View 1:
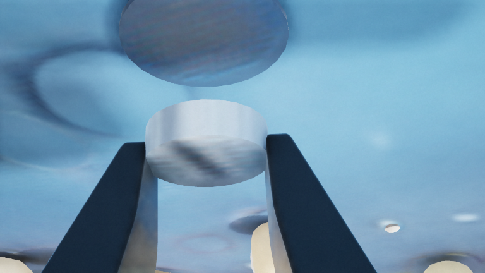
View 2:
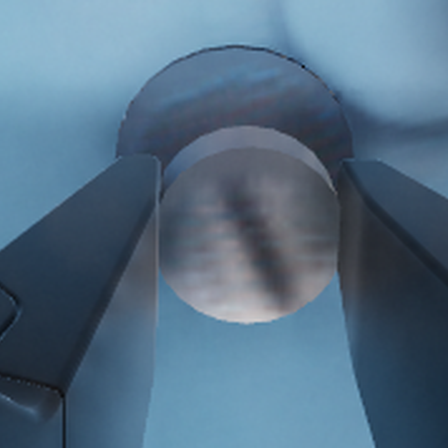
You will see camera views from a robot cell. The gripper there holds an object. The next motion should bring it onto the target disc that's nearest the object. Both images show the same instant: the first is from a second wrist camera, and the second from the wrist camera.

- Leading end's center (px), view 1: [207, 131]
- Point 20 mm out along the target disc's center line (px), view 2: [245, 238]
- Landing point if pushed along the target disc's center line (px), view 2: [235, 148]
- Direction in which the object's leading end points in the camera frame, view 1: [-0.05, -0.89, 0.46]
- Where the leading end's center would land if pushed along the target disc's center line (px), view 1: [205, 46]
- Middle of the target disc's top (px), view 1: [204, 40]
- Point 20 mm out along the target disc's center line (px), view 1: [206, 139]

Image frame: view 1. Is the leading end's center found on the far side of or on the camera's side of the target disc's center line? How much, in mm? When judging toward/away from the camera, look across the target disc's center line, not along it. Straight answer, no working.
2 mm to the far side

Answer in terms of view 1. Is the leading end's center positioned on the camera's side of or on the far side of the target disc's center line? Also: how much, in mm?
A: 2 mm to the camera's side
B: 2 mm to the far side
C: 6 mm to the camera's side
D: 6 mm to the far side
B
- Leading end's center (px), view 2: [244, 212]
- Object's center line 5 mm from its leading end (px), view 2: [248, 233]
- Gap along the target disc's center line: 17 mm
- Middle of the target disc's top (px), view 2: [234, 162]

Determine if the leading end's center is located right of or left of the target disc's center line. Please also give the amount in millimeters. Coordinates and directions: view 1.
0 mm
